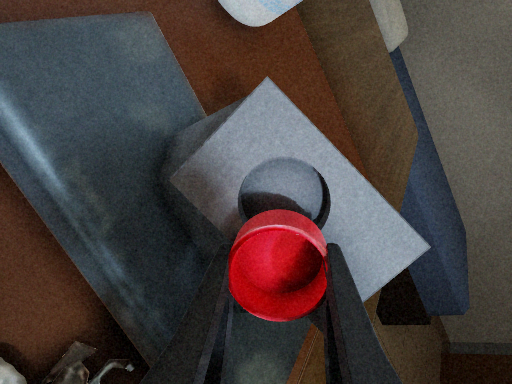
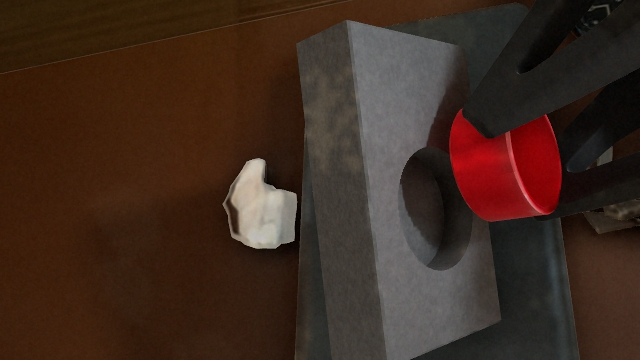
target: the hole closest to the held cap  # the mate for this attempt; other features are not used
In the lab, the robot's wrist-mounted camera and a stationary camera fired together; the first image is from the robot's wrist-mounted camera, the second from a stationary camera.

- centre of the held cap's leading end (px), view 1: (280, 252)
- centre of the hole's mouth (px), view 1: (283, 203)
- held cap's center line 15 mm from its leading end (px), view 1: (278, 275)
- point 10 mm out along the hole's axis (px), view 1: (283, 209)
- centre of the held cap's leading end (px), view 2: (478, 164)
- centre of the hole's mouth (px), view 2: (438, 207)
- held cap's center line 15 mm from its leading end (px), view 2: (534, 151)
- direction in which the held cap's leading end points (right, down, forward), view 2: [-0.72, 0.19, 0.67]
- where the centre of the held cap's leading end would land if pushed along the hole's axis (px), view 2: (458, 167)
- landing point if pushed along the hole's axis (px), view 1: (280, 246)
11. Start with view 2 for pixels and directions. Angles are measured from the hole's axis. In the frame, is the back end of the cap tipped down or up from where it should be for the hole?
up
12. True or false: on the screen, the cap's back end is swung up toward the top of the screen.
True
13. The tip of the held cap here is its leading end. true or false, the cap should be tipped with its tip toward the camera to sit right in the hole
false
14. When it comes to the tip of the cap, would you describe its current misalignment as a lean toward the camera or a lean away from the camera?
Toward
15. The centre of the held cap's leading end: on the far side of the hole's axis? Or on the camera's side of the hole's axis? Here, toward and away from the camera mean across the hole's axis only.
far side
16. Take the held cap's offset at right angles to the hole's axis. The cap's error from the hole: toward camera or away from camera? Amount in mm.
Away from camera, 11.7 mm.
